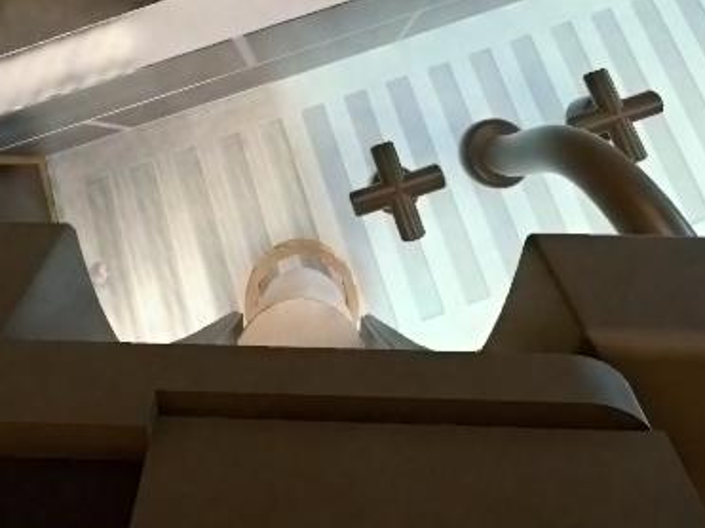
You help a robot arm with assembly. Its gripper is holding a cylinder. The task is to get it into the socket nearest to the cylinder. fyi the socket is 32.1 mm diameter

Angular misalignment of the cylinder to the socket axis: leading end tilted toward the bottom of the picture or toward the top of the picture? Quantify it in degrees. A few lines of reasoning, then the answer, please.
Leading end at (302, 314)
50 mm back along its center line: (301, 342)
If it were straight, that would be at (300, 360)
The difference has a component of 18.5 px toward the top of the picture
At about 4.29 px/mm, that's 18.5 / 4.29 = 4.3 mm
Its tail end leans asin(4.3 / 50) = 5° that way, so its leading end points toward the bottom of the picture
Answer: Down, 5 degrees

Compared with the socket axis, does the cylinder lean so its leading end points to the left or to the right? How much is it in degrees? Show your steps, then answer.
Leading end at (302, 314)
50 mm back along its center line: (301, 342)
If it were straight, that would be at (300, 360)
The difference has a component of 1.2 px to the right
At about 3.82 px/mm, that's 1.2 / 3.82 = 0.3 mm
Its tail end leans asin(0.3 / 50) = 0° that way
Answer: 0 degrees
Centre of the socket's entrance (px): (301, 305)
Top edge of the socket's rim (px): (301, 254)
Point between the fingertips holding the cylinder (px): (296, 328)

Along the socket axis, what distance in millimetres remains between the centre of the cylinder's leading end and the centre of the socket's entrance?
Unclear when looking along the axis: about 0 to 19 mm. A look from the side would settle it.
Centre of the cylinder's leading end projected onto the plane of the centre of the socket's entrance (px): (302, 310)
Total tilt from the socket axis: 5 degrees
